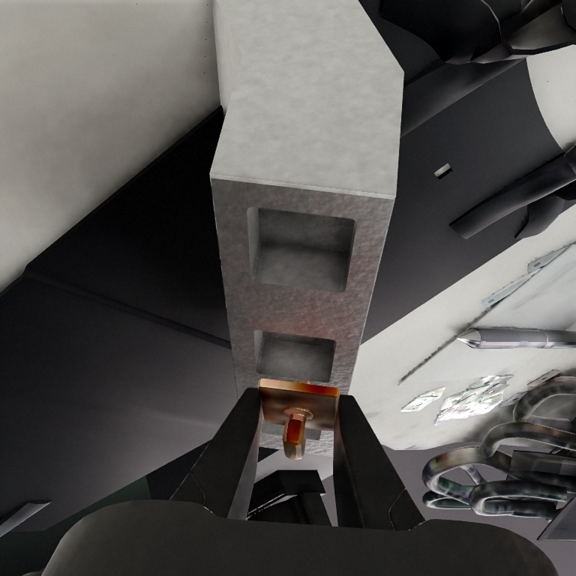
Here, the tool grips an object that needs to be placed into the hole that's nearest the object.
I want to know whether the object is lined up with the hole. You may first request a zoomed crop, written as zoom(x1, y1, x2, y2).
zoom(170, 280, 390, 500)
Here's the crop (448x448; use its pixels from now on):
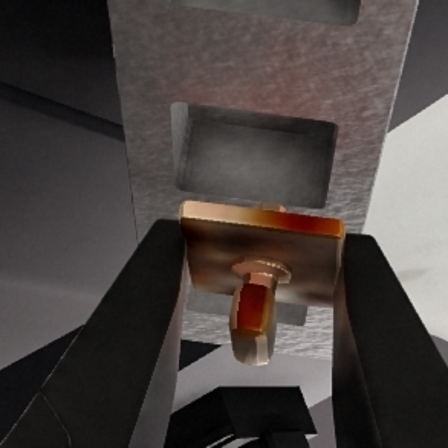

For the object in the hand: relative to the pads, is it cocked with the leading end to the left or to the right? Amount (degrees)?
right, 5.3°

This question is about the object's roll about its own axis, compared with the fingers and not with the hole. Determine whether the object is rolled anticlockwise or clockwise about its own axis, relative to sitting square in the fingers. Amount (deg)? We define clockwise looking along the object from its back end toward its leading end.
anticlockwise, 4.3°

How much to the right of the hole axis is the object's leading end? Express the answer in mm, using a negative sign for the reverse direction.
3.4

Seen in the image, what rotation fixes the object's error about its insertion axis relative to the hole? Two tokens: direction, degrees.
clockwise 3.3

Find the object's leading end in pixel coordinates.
(271,208)

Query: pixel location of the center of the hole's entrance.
(252,158)

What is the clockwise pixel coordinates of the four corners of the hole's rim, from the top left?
(170,100), (339,122), (324,210), (175,190)

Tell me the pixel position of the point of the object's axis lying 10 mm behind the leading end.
(260,281)

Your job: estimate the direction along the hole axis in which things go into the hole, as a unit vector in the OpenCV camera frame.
[0.14, -0.83, 0.53]

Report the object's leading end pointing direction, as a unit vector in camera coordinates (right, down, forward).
[0.15, -0.84, 0.53]

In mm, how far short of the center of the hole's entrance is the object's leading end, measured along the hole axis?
6.3 mm

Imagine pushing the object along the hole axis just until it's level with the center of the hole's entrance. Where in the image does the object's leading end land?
(277,164)

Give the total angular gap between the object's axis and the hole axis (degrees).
0.8°
